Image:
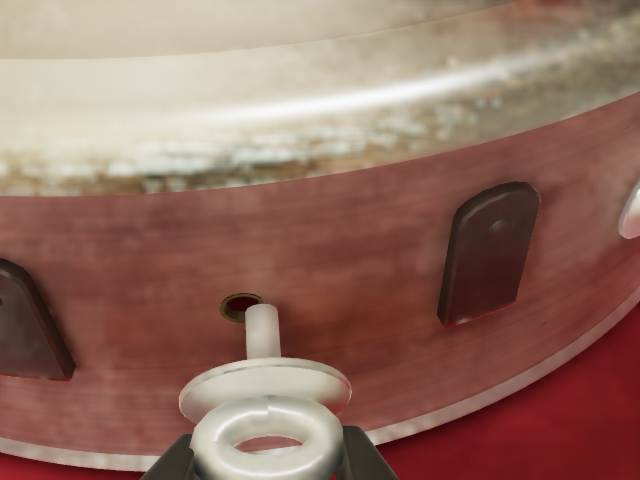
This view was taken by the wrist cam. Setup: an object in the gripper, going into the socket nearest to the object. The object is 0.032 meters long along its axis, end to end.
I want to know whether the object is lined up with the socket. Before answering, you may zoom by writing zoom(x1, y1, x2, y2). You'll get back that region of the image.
zoom(150, 220, 390, 460)
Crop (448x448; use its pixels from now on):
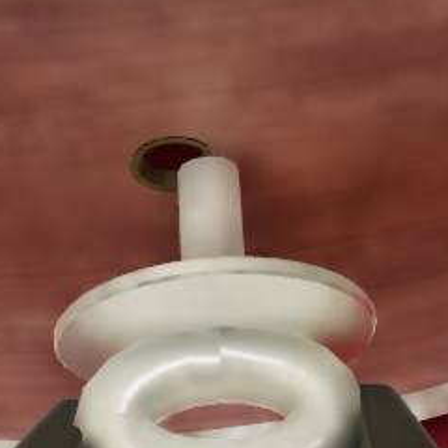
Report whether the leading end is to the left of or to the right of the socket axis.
right
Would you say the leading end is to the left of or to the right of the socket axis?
right
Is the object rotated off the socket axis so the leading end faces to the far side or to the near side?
near side
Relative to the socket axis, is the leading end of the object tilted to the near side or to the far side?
near side
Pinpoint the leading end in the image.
(208, 171)
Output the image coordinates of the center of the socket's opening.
(173, 166)
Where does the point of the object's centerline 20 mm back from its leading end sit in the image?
(219, 380)
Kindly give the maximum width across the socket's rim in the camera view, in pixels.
68 px
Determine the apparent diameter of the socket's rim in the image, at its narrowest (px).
41 px
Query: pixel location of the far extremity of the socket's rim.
(175, 187)
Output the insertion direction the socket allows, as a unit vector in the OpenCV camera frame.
[-0.12, -0.72, 0.68]
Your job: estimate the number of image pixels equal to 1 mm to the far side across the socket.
6.7
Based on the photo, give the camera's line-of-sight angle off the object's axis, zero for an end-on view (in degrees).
60°
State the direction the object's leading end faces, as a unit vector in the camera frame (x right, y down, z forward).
[-0.10, -0.81, 0.58]
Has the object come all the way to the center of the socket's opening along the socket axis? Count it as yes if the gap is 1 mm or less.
yes
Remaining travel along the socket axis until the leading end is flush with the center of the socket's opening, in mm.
0.6 mm
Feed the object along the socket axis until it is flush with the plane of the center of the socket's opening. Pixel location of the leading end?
(207, 166)
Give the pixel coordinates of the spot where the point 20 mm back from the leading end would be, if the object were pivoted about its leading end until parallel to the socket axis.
(222, 365)
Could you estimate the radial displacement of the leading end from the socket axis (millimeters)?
3.2 mm
